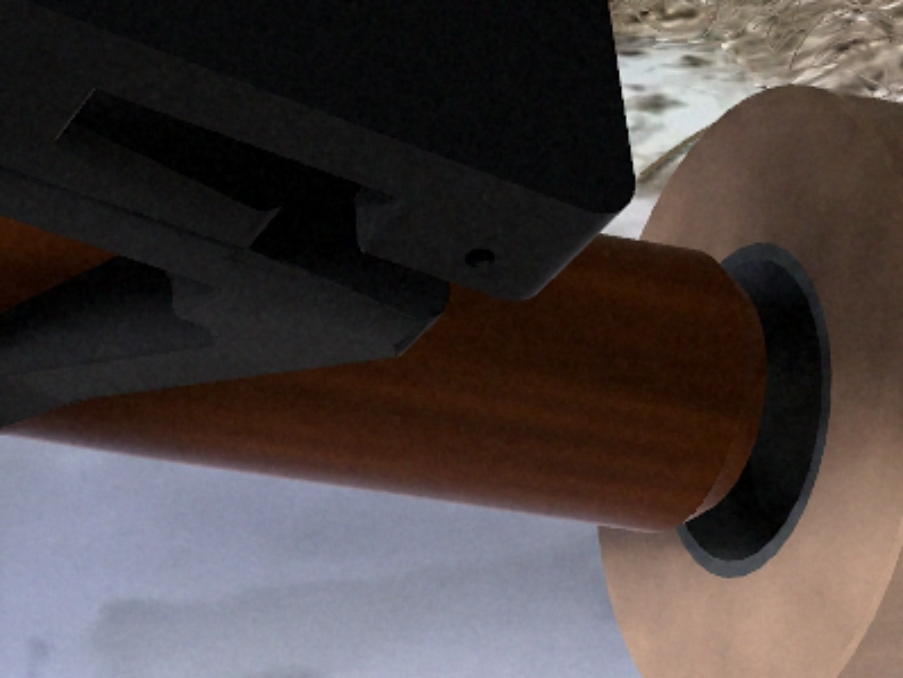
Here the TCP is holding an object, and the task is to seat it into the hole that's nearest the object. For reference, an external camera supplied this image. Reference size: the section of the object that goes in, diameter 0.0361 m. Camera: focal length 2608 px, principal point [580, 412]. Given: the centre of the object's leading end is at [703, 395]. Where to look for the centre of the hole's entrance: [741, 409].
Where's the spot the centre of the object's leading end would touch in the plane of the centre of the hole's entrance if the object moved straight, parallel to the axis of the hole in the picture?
[756, 402]
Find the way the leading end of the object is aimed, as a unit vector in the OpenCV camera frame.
[0.88, 0.13, 0.45]
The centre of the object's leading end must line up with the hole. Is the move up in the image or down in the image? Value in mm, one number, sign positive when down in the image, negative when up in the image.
1.2
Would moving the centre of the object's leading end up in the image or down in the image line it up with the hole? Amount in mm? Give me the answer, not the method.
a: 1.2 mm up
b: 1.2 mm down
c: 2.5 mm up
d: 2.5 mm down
b
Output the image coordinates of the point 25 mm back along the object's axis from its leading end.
[528, 368]
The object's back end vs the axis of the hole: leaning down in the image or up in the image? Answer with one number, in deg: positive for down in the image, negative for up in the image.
-2
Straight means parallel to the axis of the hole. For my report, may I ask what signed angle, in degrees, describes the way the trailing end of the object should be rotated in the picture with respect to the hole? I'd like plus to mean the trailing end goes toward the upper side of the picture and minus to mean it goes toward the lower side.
-2°
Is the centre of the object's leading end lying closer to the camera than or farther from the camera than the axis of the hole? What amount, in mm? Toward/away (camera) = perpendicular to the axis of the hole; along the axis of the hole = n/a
3.7 mm closer
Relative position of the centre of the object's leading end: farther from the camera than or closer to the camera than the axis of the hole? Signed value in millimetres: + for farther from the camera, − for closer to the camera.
-3.7
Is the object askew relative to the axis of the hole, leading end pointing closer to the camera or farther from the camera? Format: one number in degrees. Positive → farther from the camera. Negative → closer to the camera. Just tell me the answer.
1
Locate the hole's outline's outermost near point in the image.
[819, 419]
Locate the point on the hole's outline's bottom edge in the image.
[722, 560]
